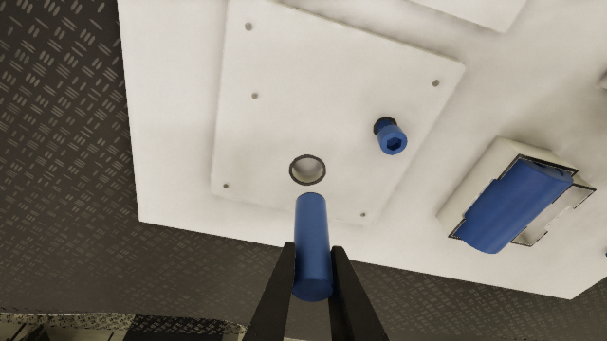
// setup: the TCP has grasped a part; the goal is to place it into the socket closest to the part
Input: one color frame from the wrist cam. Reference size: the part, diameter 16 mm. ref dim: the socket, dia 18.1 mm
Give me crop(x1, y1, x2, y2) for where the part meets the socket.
crop(220, 100, 440, 320)
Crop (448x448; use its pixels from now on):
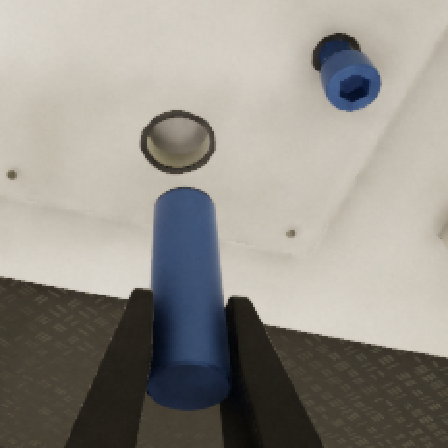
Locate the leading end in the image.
(184, 209)
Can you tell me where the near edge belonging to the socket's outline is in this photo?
(177, 116)
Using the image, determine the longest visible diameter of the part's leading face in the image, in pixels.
62 px
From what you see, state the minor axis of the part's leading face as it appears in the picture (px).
47 px
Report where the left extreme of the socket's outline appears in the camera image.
(146, 144)
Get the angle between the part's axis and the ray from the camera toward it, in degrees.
41.9 degrees
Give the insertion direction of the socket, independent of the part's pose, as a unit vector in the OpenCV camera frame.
[0.00, -0.57, 0.82]
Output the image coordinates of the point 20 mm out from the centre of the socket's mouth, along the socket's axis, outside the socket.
(178, 188)
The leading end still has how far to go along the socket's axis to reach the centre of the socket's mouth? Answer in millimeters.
24.3 mm
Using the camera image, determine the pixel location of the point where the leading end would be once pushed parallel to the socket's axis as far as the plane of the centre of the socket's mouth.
(182, 154)
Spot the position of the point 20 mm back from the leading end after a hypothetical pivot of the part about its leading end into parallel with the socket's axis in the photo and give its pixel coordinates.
(186, 269)
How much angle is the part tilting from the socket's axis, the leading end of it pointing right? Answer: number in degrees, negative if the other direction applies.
0.4
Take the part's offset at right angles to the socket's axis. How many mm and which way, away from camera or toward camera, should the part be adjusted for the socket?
3.7 mm toward the camera.
